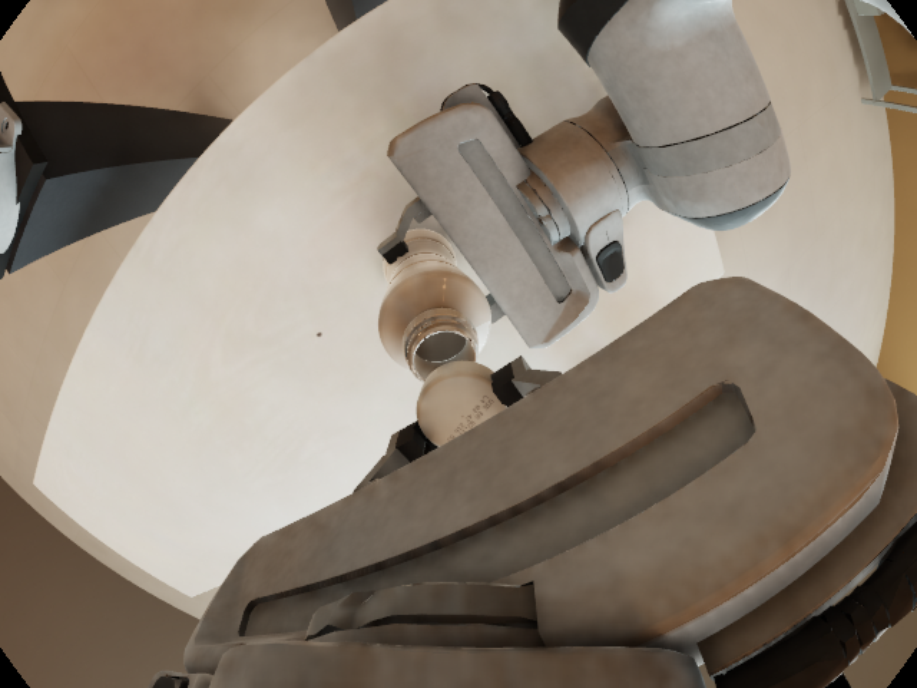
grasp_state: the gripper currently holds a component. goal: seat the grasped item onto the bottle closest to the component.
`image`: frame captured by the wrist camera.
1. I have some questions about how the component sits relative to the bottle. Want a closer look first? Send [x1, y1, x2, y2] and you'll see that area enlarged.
[350, 290, 530, 470]
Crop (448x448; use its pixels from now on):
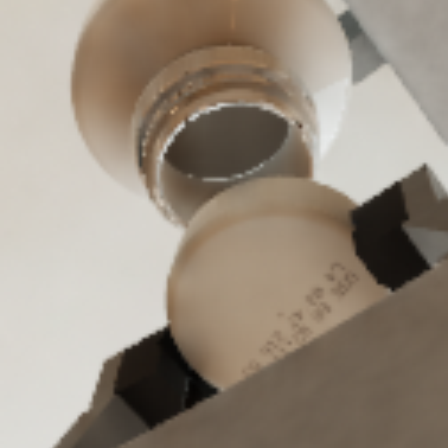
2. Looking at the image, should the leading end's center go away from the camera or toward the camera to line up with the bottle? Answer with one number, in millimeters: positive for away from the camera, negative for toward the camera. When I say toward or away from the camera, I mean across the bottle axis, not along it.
-6
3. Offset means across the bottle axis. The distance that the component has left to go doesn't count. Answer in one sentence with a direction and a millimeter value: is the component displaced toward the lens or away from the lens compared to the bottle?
It is displaced 6 mm away from the lens.
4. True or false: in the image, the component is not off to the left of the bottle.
True
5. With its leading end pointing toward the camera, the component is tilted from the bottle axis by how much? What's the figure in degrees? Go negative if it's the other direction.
-14
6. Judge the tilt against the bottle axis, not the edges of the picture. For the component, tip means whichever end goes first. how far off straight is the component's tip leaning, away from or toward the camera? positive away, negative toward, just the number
+14°
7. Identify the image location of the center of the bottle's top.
(235, 173)
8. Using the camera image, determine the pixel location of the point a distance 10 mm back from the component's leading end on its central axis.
(280, 305)
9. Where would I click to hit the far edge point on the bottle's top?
(255, 240)
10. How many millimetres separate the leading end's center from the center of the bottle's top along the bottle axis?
29 mm
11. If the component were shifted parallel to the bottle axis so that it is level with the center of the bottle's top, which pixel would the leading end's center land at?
(257, 194)
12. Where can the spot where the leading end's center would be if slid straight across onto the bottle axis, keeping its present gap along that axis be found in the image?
(258, 257)
